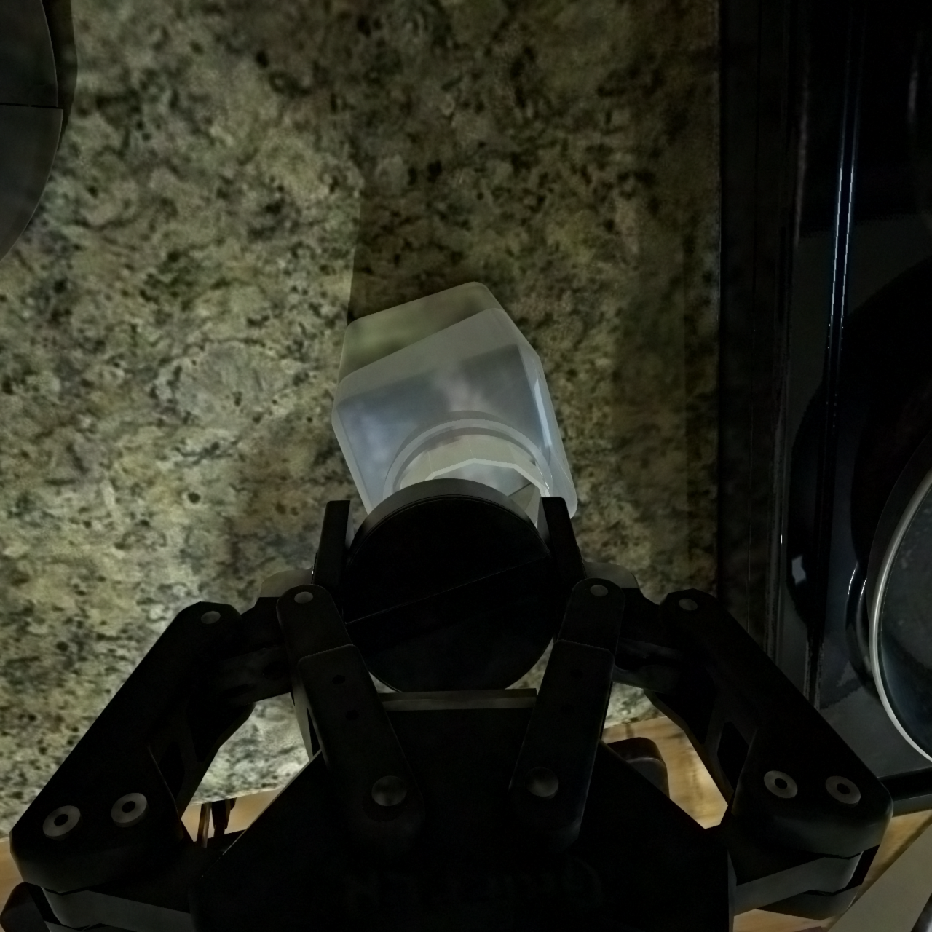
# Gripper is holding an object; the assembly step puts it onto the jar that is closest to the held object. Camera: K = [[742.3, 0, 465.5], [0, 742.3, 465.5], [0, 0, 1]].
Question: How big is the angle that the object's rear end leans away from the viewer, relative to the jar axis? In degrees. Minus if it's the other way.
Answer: -10.0

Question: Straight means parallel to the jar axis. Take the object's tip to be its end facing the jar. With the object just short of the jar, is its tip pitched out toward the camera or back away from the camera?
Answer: Back away from the camera
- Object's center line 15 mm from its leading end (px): (450, 597)
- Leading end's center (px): (447, 574)
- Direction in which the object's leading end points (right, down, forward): [-0.09, -0.23, 0.97]
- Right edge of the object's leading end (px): (544, 553)
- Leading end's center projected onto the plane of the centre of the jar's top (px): (441, 540)

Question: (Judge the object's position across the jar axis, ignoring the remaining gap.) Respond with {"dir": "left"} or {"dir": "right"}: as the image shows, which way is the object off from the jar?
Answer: {"dir": "left"}
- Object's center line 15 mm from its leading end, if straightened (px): (452, 606)
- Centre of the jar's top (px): (478, 533)
